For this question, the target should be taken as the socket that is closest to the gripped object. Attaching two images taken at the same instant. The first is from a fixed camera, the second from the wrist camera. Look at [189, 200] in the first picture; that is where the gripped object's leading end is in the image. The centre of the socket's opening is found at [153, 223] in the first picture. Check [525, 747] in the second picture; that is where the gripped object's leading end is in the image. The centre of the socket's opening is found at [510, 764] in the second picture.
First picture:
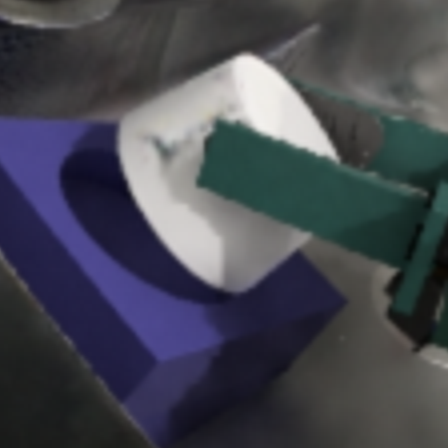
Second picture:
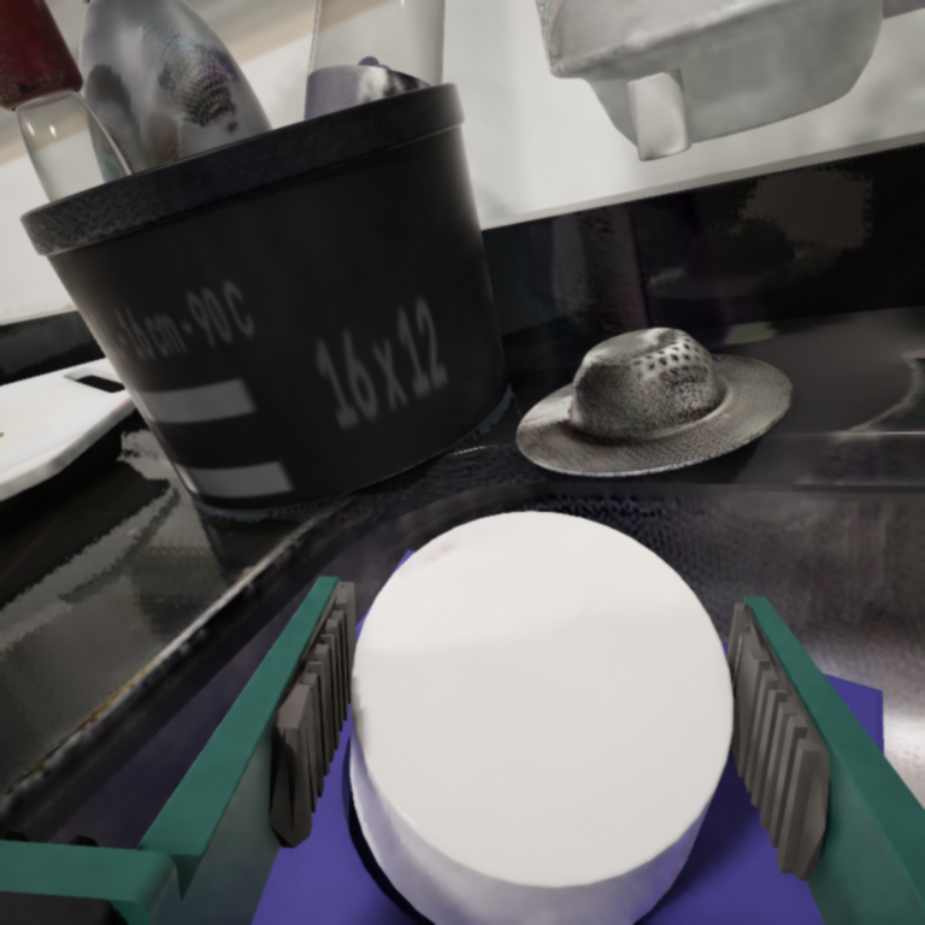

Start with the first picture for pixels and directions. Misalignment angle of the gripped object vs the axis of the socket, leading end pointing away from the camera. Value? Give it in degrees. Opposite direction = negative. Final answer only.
+1

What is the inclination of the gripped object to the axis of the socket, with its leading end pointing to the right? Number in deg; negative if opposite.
-16

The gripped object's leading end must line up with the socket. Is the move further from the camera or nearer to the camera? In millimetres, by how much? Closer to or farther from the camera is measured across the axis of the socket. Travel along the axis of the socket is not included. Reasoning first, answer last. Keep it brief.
The first picture: leading end at [189, 200], socket at [153, 223]
The second picture: leading end at [525, 747], socket at [510, 764]
Let g be the gap along the axis, d the offset away from the first picture's camera, and s the offset to the right in the first picture
s ≈ 5.2 mm
In the first picture it looks 15.6 mm out along the axis: 0.89 g + 0.45 d = 15.6
In the second picture it looks 3.3 mm across the axis (right is positive): 0.99 d + 0.12 s = 3.3
Solving: g = 16.2 mm, d = 2.7 mm
Answer: 2.7 mm nearer
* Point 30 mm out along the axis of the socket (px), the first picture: [197, 167]
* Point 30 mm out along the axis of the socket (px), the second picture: [514, 693]
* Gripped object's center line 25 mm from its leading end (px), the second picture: [532, 714]
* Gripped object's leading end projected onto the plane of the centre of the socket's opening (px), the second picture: [522, 783]
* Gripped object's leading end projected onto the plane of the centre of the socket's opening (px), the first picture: [166, 229]
